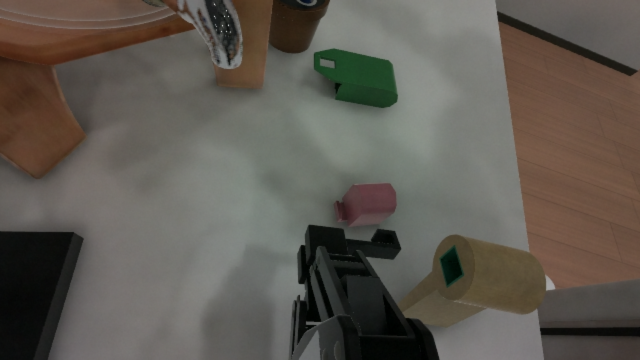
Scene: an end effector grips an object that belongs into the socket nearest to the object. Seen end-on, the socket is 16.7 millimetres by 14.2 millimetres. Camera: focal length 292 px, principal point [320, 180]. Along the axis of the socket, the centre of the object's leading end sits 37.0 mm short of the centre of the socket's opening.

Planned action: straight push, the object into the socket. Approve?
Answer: Not yet. Tilt the object's rear end 6° toward the top of the picture and 4° away from the viewer, pivoting on its leading end. Twist it 6° clockwise, as seen from its rear end. Move the object 5 mm toward the bottom of the picture and 2 mm away from the viewer. Then slide it straight in.

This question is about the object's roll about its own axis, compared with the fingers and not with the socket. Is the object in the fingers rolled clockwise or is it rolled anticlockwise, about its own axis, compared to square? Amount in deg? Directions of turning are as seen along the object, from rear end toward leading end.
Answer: 0°

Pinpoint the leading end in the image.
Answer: [394, 245]

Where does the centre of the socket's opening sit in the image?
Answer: [450, 266]

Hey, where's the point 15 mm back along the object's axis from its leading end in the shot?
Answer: [369, 242]

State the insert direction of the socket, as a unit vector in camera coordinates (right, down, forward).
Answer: [0.96, 0.24, 0.15]

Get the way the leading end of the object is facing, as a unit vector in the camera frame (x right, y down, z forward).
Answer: [0.96, 0.16, 0.24]

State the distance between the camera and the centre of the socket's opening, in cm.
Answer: 19.0 cm

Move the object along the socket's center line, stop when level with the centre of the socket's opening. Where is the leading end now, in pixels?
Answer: [454, 258]
